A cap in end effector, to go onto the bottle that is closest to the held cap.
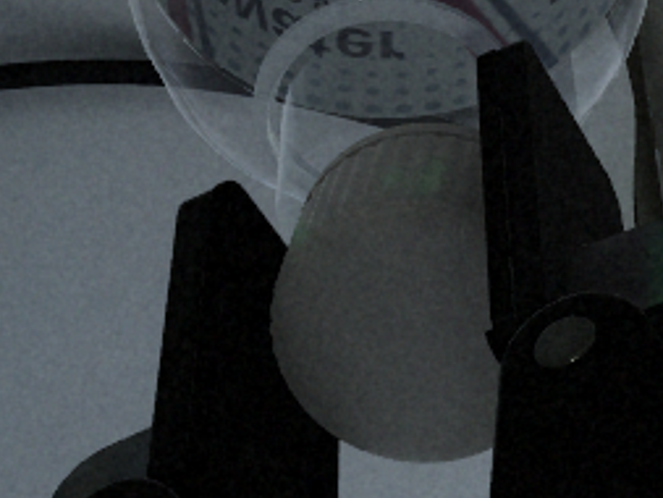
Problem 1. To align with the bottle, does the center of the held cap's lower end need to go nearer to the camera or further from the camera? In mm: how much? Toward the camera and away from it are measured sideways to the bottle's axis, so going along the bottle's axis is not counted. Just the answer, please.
0.2 mm nearer
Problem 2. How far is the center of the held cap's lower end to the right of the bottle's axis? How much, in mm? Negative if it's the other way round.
4.8
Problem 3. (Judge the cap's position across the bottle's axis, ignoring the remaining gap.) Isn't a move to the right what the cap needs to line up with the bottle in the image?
No
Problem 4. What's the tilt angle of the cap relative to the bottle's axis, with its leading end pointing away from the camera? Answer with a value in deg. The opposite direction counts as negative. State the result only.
16
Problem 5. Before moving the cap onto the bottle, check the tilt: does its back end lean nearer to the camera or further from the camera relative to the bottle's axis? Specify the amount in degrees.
16° nearer
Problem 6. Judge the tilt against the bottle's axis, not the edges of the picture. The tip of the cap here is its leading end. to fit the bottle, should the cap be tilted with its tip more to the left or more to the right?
left
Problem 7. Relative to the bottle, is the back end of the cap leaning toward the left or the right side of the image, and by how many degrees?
Toward the left side, 7 degrees
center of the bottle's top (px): (386, 213)
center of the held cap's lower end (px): (435, 253)
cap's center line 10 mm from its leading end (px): (425, 299)
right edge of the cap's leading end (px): (576, 258)
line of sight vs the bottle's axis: 40°
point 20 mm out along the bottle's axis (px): (386, 354)
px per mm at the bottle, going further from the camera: 7.6
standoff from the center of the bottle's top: 5.9 mm
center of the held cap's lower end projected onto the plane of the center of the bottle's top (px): (434, 214)
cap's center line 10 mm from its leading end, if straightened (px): (437, 324)
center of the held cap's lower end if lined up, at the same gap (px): (386, 253)
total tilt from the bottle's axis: 18°
